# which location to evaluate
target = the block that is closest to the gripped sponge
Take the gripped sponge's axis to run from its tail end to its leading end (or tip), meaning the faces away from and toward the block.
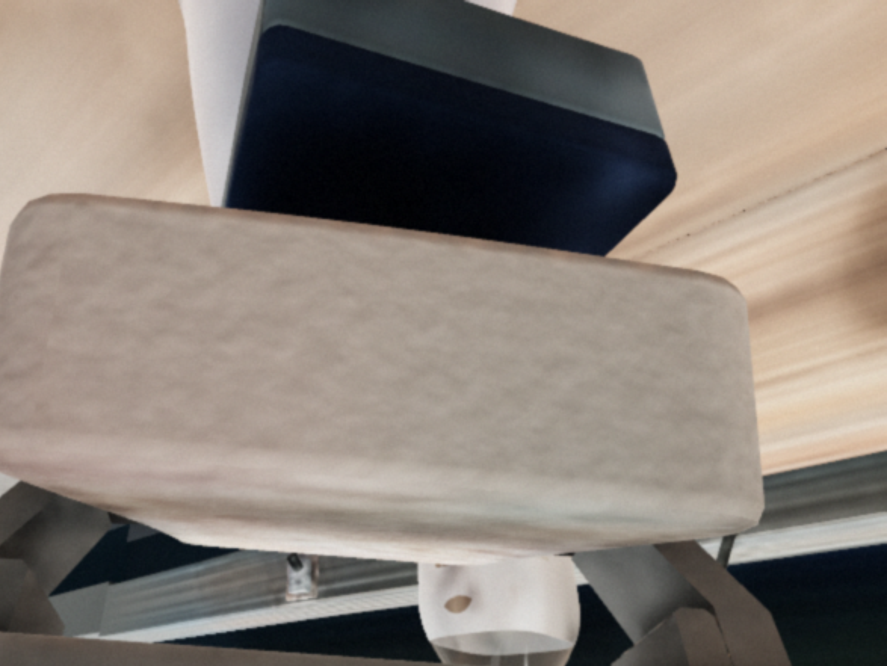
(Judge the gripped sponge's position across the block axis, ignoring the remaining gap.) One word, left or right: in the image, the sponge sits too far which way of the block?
right

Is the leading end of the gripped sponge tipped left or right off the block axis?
Right

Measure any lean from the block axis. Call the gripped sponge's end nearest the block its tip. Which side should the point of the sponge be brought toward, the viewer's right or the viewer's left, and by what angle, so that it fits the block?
The viewer's left, 2°

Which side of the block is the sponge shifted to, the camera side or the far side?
The camera side, 17 mm.

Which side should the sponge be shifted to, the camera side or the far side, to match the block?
The far side, 17 mm.

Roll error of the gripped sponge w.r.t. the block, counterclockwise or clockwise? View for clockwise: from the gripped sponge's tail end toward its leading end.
Counterclockwise

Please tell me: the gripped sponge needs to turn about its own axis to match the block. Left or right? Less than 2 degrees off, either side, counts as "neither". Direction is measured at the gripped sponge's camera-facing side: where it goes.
Right

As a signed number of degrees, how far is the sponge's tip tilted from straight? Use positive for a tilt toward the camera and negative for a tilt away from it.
+14°
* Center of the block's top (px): (334,372)
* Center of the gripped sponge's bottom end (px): (356,394)
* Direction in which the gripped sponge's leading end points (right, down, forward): [0.08, -0.97, 0.23]
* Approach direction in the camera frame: [0.05, -0.89, 0.46]
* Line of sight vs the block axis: 57 degrees
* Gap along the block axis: 16 mm
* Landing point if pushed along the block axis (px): (357,322)
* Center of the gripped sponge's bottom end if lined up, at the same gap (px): (331,438)
